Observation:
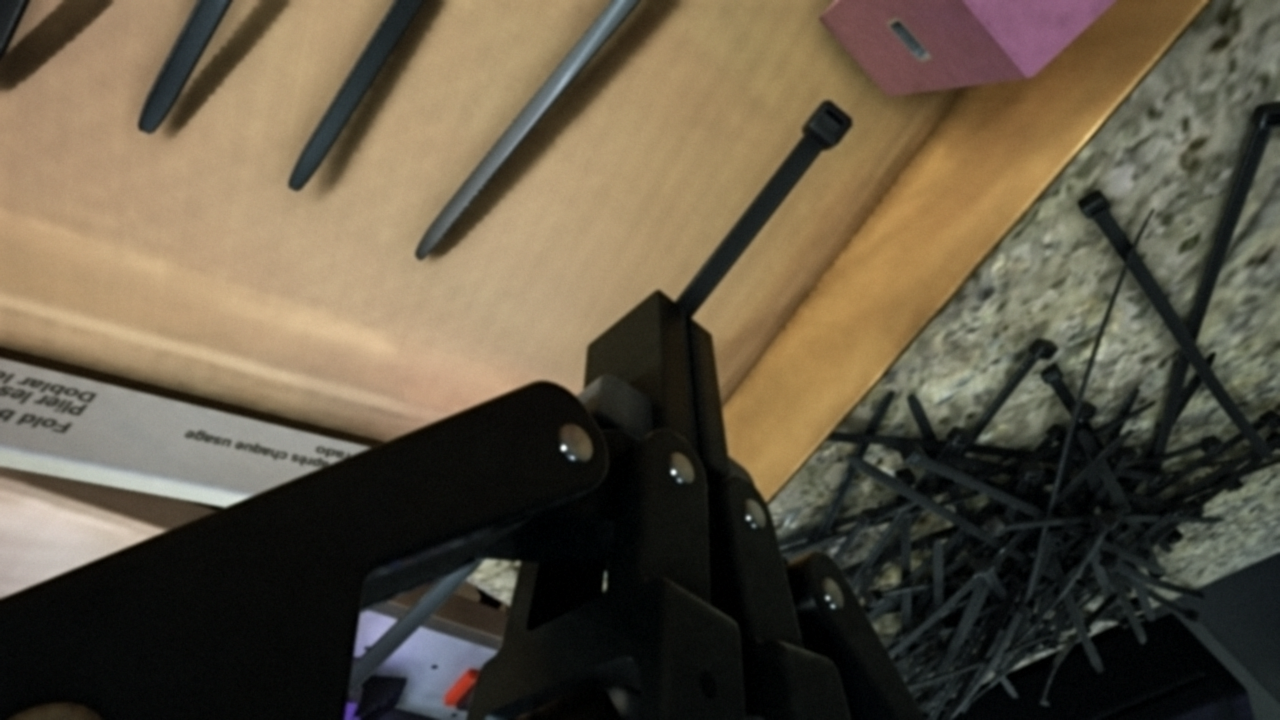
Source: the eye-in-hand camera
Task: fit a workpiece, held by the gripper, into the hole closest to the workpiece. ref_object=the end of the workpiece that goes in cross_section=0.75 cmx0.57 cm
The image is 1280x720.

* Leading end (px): (838, 111)
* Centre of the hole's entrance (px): (908, 40)
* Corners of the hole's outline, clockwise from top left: (888, 25), (899, 20), (930, 55), (918, 59)
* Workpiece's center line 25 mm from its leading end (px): (751, 213)
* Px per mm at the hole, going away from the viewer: 1.6
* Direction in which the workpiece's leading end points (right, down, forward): [0.64, -0.75, -0.16]
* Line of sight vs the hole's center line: 75°
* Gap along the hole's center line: 0.0168 m
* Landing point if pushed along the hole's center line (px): (910, 38)

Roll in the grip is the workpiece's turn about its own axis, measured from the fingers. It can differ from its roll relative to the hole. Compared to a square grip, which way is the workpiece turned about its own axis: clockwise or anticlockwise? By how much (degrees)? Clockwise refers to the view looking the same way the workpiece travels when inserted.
Anticlockwise, 23°

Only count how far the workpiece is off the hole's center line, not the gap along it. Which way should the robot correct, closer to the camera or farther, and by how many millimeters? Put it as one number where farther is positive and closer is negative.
+1.6 mm

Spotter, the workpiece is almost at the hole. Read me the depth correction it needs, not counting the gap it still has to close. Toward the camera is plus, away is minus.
-1.6 mm

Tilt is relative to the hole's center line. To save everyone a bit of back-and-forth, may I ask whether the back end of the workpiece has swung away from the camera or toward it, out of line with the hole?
Toward

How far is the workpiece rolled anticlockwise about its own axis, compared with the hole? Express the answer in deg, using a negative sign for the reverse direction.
4
